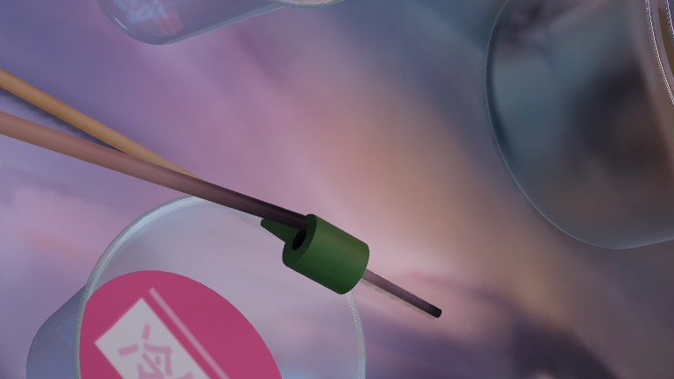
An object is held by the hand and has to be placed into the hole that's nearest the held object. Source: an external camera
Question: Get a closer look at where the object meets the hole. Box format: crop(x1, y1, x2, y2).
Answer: crop(210, 150, 340, 280)
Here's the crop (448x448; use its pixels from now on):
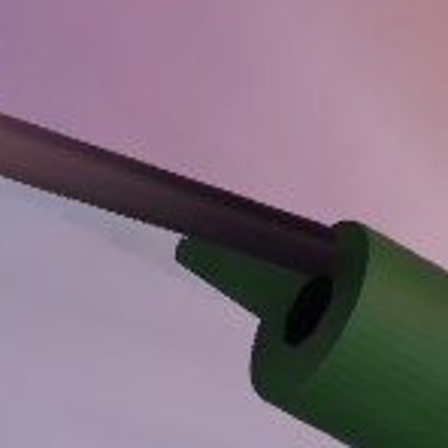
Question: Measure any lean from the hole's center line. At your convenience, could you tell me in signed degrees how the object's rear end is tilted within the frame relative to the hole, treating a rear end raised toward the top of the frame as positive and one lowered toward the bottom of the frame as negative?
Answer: -9°
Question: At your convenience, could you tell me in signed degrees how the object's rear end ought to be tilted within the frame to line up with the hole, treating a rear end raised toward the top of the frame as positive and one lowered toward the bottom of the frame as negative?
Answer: +9°
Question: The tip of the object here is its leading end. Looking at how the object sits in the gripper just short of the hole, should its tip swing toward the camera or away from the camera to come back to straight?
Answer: Its tip should swing 12° toward the camera.
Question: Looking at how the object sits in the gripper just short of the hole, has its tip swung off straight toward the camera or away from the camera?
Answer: Its tip has swung 12° away from the camera.
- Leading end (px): (319, 250)
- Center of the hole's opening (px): (308, 309)
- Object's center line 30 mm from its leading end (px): (26, 153)
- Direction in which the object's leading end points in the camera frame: [0.76, 0.28, 0.58]
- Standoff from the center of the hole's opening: 1.8 mm
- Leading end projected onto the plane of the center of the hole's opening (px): (336, 260)
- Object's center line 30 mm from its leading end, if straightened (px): (23, 86)
